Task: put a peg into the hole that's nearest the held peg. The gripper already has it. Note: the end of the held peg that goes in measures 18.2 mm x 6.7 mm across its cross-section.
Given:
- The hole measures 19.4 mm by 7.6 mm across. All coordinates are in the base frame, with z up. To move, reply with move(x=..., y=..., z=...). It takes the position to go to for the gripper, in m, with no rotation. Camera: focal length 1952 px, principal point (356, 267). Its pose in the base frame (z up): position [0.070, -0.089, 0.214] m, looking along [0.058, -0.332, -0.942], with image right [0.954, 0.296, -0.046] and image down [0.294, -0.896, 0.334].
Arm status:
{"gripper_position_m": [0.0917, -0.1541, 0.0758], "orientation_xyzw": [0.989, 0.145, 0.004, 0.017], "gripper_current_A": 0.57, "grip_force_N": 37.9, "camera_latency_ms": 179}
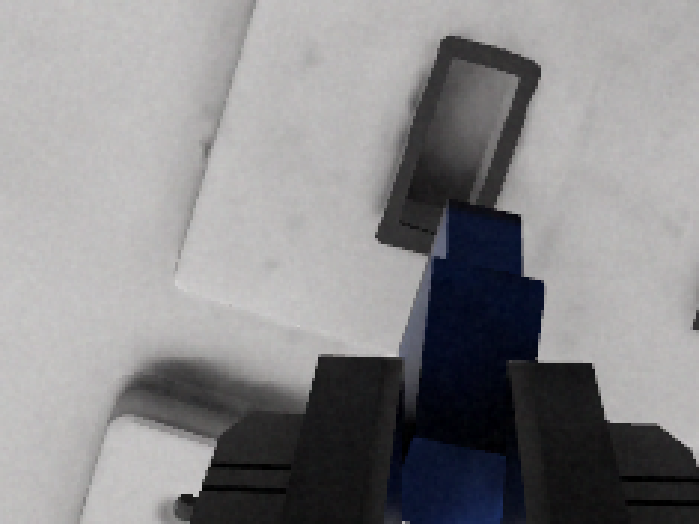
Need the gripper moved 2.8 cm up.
move(x=0.0917, y=-0.1541, z=0.1038)
